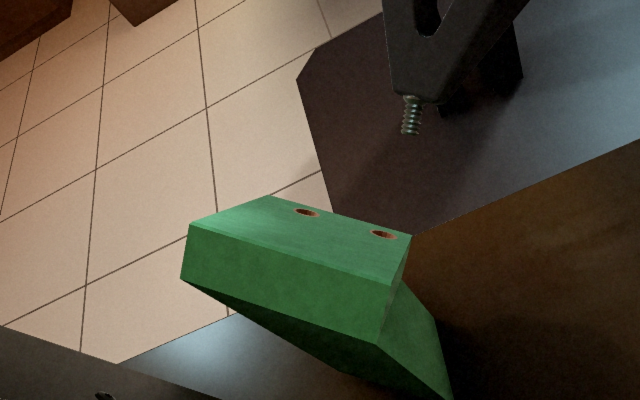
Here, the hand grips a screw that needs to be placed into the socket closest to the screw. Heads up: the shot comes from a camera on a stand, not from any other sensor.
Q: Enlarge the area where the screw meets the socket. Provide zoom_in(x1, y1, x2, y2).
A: zoom_in(270, 60, 490, 280)
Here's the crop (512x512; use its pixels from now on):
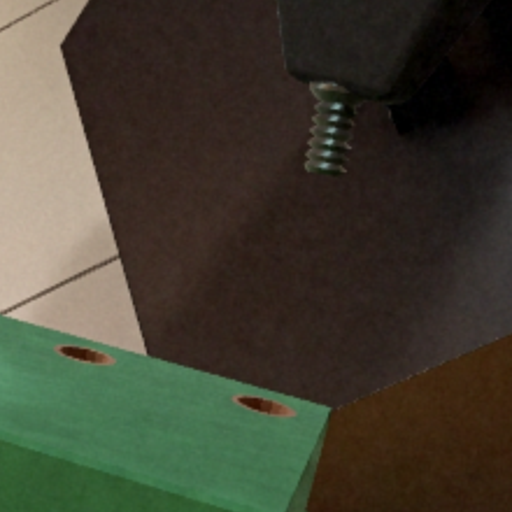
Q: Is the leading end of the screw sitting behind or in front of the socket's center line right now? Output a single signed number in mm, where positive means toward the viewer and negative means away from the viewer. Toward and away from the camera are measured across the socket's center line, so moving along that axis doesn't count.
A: 4.2
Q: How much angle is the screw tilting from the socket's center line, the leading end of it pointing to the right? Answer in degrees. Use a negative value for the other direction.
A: 3
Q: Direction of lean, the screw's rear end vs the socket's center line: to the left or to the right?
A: Left
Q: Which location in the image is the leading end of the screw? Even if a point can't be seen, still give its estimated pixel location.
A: x=323, y=174
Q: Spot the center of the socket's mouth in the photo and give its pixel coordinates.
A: x=264, y=405
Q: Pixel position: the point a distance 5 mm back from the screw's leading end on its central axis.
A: x=332, y=129
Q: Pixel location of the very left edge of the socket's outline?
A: x=237, y=398
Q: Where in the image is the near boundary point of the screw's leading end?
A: x=323, y=174
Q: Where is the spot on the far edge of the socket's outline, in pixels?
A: x=265, y=399
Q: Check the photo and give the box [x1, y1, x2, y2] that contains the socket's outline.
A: [237, 396, 290, 415]
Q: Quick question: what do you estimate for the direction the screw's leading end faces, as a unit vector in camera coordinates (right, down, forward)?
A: [-0.17, 0.97, 0.16]
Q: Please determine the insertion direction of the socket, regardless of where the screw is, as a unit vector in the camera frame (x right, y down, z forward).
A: [-0.22, 0.96, 0.20]
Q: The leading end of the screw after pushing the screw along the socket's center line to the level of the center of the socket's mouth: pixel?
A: x=261, y=413
